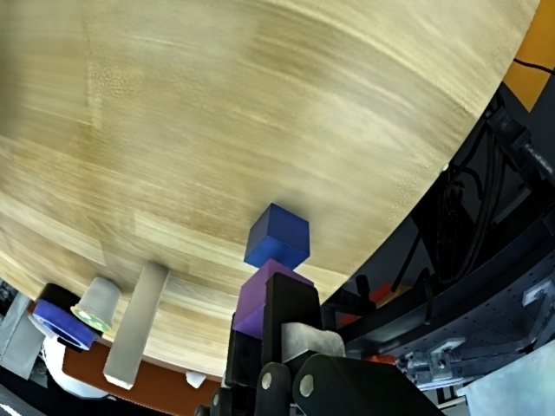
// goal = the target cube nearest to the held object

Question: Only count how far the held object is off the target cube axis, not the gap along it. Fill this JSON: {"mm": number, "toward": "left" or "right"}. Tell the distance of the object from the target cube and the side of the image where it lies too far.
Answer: {"mm": 2, "toward": "right"}

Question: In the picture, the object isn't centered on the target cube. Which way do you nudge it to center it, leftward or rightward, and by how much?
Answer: Leftward, 2 mm

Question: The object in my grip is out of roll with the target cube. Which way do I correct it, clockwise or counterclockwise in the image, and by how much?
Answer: Counterclockwise, by 3°.

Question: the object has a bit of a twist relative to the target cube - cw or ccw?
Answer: cw

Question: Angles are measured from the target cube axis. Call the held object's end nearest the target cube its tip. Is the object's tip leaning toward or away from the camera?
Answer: It's leaning away from the camera.

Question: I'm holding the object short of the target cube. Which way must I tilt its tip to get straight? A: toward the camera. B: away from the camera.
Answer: A

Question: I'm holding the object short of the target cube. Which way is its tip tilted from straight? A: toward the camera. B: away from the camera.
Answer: B
